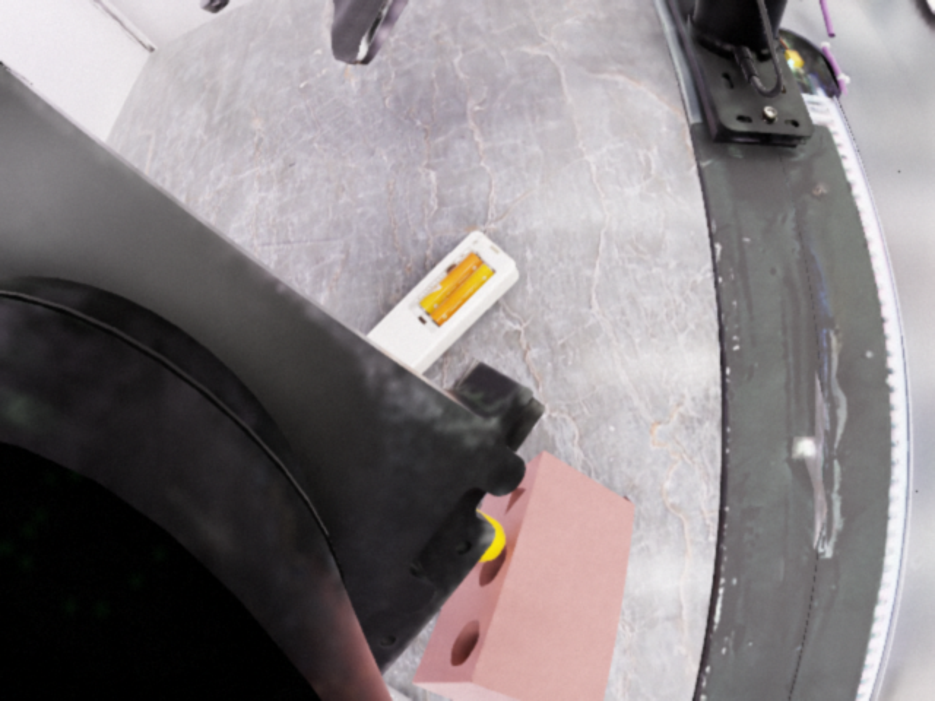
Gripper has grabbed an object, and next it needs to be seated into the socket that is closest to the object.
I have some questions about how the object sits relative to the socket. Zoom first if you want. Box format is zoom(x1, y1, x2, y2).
zoom(430, 460, 580, 610)
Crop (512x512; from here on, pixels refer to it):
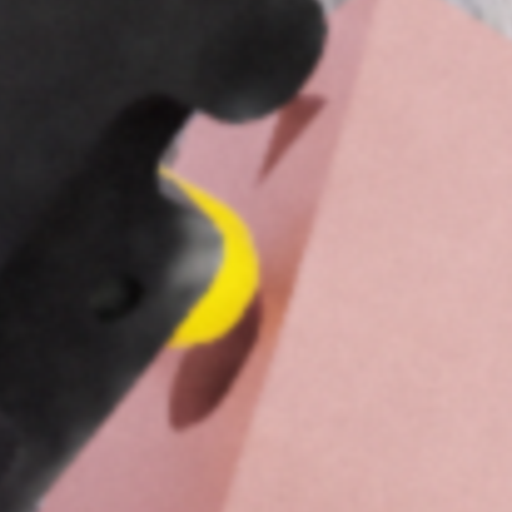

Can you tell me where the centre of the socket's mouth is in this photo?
(214, 356)

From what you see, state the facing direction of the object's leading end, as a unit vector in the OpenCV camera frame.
[0.76, 0.59, 0.29]

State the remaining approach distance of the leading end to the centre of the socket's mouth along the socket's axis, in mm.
1.6 mm

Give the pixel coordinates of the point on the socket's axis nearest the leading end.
(202, 350)

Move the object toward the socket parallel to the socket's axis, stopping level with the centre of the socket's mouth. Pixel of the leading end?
(243, 304)

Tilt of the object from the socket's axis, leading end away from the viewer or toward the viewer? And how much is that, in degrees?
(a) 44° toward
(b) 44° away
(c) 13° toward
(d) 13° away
d
